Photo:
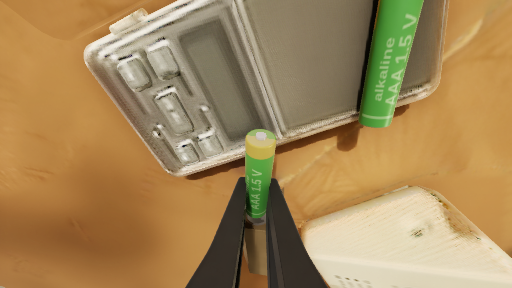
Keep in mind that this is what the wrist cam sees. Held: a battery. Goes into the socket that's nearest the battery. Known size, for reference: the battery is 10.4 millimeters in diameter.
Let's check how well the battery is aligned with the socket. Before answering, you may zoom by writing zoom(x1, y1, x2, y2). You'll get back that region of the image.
zoom(200, 120, 340, 260)
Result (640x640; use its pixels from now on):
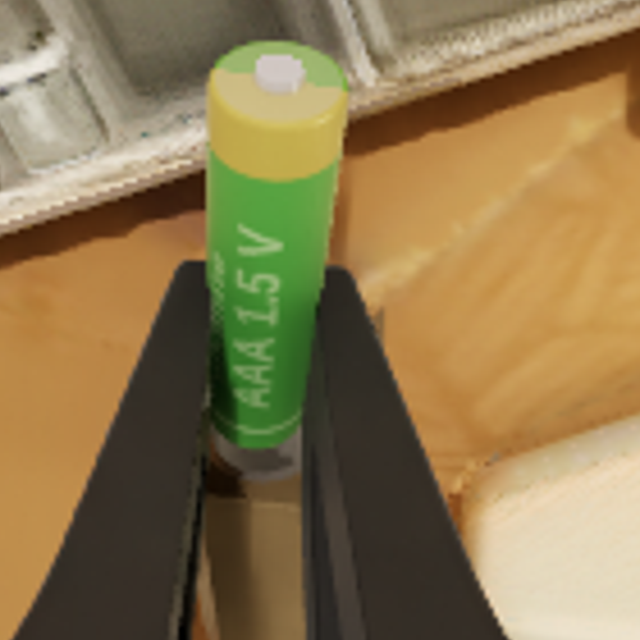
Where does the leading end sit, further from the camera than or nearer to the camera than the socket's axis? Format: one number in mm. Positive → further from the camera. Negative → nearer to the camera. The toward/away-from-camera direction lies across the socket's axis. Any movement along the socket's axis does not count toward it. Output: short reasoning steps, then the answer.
Leading end at (256, 405), socket at (263, 428)
Gap along the axis ≈ 7.6 mm
Pushed straight in, it lands at (260, 454)
Its miss has a component of 25.9 px nearer to the camera
Scale that way ≈ 7.4 px/mm
Offset = 25.9 / 7.4 = 3.5 mm
Answer: -3.5
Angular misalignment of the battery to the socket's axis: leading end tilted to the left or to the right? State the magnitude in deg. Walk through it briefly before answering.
Leading end at (256, 405)
30 mm back along its center line: (270, 206)
If it were straight, that would be at (234, 165)
The difference has a component of 31.3 px to the right
At about 11.74 px/mm, that's 31.3 / 11.74 = 2.7 mm
Its back end leans asin(2.7 / 30) = 5° that way, so its leading end points to the left
Answer: Left, 5°
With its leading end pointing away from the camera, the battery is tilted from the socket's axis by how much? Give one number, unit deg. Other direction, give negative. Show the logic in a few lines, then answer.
If it were straight, the battery would be seen about 42° from end-on
It's seen about 31° from end-on
Its back end leans 42 - 31 = 11° nearer to the camera, so its leading end points further from the camera
Answer: 11
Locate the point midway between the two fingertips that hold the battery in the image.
(261, 294)
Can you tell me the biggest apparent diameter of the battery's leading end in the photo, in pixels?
99 px
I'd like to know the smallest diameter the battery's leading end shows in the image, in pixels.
89 px
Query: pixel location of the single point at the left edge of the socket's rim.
(211, 433)
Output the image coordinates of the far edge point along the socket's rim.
(260, 388)
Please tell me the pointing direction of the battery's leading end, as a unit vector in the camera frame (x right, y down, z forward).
[-0.04, 0.76, 0.64]
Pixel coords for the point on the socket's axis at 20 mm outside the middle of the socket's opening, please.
(251, 291)
